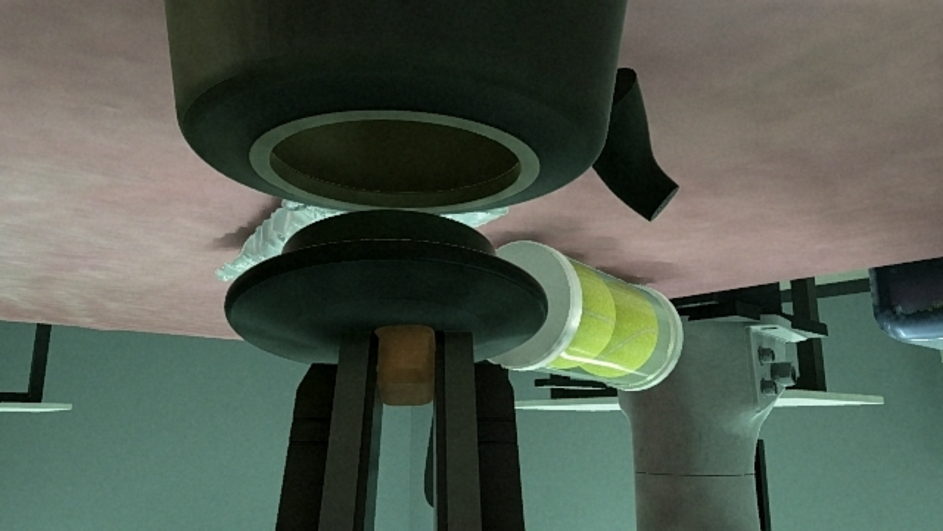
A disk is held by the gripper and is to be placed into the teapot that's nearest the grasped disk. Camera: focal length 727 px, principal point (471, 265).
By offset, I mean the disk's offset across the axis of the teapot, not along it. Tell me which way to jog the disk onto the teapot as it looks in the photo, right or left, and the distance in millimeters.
Right, 0.8 millimeters
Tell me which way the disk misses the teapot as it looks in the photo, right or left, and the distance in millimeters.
Left, 0.8 millimeters
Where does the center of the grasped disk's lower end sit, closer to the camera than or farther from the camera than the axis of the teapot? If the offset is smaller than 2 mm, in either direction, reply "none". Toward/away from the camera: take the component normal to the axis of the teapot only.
none
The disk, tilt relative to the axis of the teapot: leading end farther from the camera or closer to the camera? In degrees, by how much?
farther, 13.0°
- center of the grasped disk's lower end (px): (390, 261)
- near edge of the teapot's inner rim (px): (398, 120)
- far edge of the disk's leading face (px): (390, 302)
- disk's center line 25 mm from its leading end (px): (389, 385)
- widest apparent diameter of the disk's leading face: 215 px
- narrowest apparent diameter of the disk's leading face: 94 px
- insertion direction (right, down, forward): [0.00, -0.98, 0.22]
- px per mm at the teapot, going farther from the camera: 1.7
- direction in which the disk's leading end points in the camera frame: [-0.04, -0.90, 0.43]
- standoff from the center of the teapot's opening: 19.0 mm
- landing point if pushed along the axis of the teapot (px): (393, 170)
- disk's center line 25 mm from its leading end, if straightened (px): (387, 390)
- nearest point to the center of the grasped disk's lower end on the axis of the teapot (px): (394, 262)
